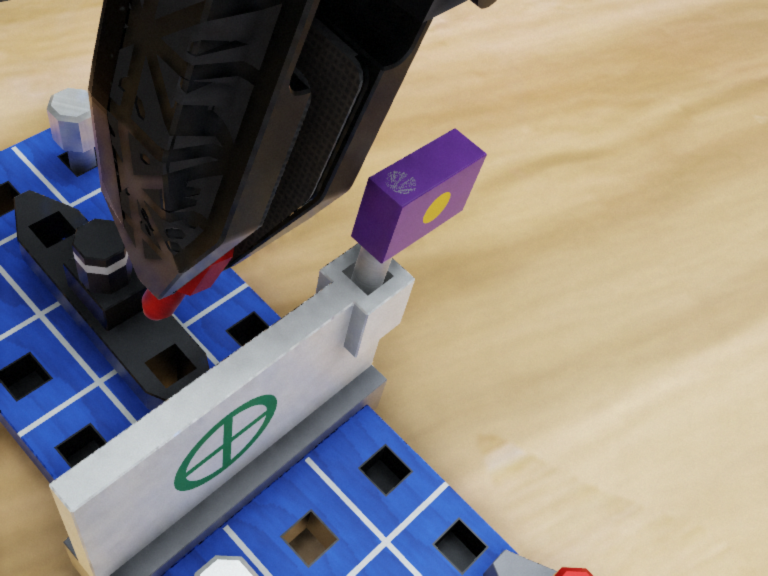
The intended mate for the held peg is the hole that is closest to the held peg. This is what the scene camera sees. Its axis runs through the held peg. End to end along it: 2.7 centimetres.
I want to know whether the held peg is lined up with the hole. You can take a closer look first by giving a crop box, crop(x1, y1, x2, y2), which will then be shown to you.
crop(70, 260, 200, 390)
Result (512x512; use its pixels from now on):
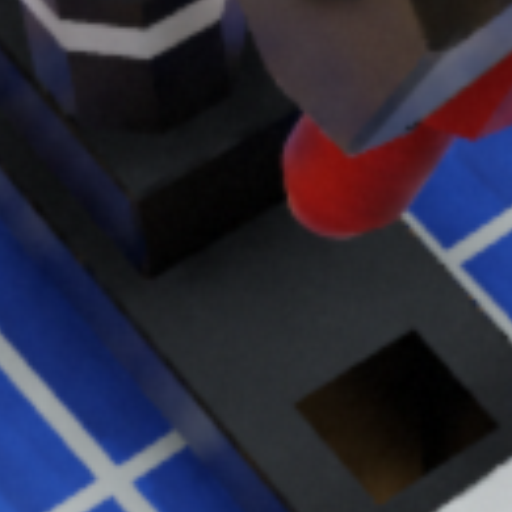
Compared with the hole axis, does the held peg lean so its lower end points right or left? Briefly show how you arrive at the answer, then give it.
Lower end at (329, 202)
10 mm back along its center line: (400, 94)
If it were straight, that would be at (317, 83)
The difference has a component of 81.0 px right
At about 22.67 px/mm, that's 81.0 / 22.67 = 3.6 mm
Its tail end leans asin(3.6 / 10) = 21° that way, so its lower end points left
Answer: Left
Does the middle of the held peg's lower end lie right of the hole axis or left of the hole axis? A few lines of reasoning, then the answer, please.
Lower end at (329, 202), hole at (396, 415)
Gap along the axis ≈ 20.3 mm
Pushed straight in, it lands at (348, 410)
Its miss has a component of 47.5 px left
Scale that way ≈ 19.66 px/mm
Offset = 47.5 / 19.66 = 2.4 mm
Answer: Left
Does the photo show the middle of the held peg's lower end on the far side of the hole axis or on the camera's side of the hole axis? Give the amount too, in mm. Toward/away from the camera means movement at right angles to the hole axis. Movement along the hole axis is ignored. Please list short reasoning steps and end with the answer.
Lower end at (329, 202), hole at (396, 415)
Gap along the axis ≈ 20.3 mm
Pushed straight in, it lands at (348, 410)
Its miss has a component of 10.3 px away from the camera
Scale that way ≈ 16.65 px/mm
Offset = 10.3 / 16.65 = 0.6 mm
Answer: Far side, 0.6 mm
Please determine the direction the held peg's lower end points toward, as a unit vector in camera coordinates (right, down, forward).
[-0.51, 0.51, 0.69]
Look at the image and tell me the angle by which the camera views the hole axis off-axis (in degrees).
29°
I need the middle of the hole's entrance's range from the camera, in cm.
18.7 cm
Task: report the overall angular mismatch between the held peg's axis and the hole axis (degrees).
21°
